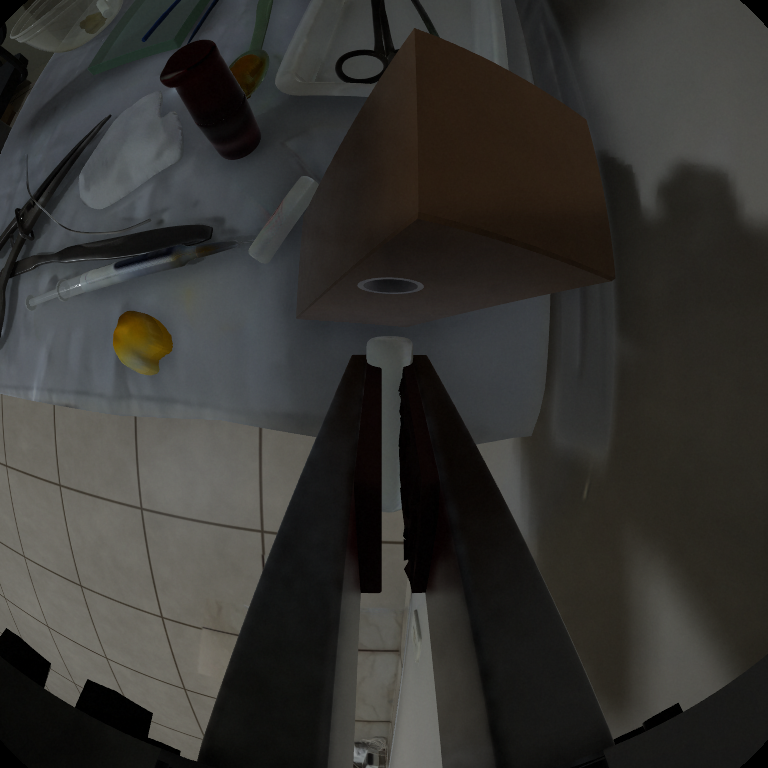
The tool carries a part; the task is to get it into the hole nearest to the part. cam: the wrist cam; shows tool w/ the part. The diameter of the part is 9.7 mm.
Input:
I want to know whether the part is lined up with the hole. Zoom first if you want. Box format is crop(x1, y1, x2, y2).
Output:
crop(280, 230, 610, 560)
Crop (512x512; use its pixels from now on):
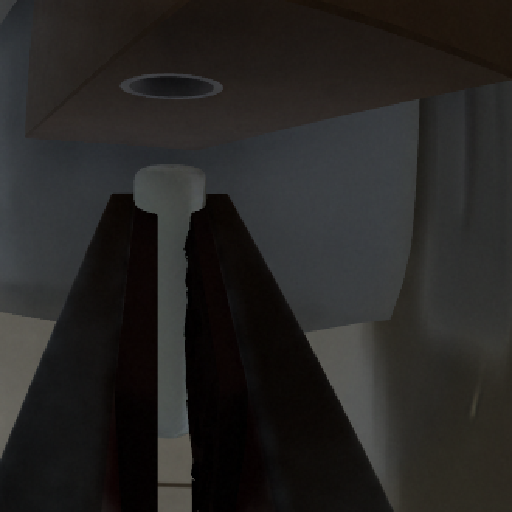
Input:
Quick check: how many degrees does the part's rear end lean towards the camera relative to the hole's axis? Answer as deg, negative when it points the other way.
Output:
-12
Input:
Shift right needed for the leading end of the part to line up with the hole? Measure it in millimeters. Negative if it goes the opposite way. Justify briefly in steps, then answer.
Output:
Leading end at (170, 167), hole at (171, 87)
Gap along the axis ≈ 10.5 mm
Pushed straight in, it lands at (172, 91)
Its miss has a component of 0.7 px right
Scale that way ≈ 7.46 px/mm
Offset = 0.7 / 7.46 = 0.1 mm
Final answer: -0.1
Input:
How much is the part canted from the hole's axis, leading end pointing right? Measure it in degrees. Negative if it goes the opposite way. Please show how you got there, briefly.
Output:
Leading end at (170, 167)
30 mm back along its center line: (168, 371)
If it were straight, that would be at (165, 387)
The difference has a component of 3.3 px right
At about 7.01 px/mm, that's 3.3 / 7.01 = 0.5 mm
Its rear end leans asin(0.5 / 30) = 1° that way, so its leading end points left
Final answer: -1
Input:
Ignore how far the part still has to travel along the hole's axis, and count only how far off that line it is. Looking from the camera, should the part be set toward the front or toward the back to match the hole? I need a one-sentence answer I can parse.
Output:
It should be set toward the front.
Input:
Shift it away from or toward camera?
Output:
Toward
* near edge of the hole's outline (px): (171, 76)
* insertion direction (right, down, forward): [0.02, -1.00, -0.02]
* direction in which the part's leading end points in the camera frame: [0.00, -0.97, -0.23]
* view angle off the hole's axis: 76 degrees
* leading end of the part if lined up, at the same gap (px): (169, 165)
